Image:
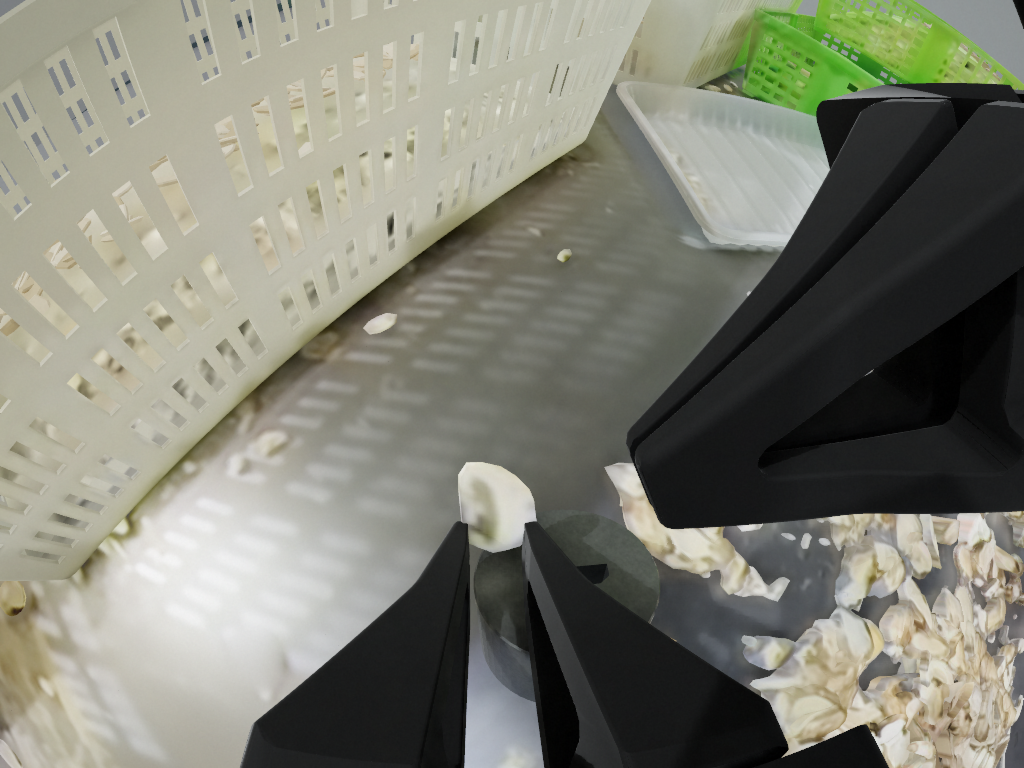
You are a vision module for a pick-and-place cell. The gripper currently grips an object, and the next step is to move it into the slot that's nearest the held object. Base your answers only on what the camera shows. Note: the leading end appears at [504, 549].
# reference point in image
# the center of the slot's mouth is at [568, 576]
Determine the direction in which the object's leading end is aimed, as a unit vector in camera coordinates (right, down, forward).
[0.12, 0.82, 0.57]
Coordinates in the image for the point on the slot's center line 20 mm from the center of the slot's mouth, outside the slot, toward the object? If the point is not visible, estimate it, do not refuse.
[574, 529]
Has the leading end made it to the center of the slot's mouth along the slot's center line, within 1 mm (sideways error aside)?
No
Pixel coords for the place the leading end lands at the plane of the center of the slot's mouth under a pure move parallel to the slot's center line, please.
[505, 566]
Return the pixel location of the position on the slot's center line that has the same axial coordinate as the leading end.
[570, 559]
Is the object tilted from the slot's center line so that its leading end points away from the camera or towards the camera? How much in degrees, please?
Away, 2 degrees
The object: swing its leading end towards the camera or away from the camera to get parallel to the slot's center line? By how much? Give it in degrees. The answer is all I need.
Towards, 2 degrees
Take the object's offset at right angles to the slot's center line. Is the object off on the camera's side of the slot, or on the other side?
the other side
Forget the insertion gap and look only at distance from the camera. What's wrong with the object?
Too far from the camera.
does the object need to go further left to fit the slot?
no
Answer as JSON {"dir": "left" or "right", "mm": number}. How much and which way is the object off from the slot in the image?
{"dir": "left", "mm": 16.6}
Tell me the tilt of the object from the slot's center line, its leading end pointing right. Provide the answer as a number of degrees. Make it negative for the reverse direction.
+7
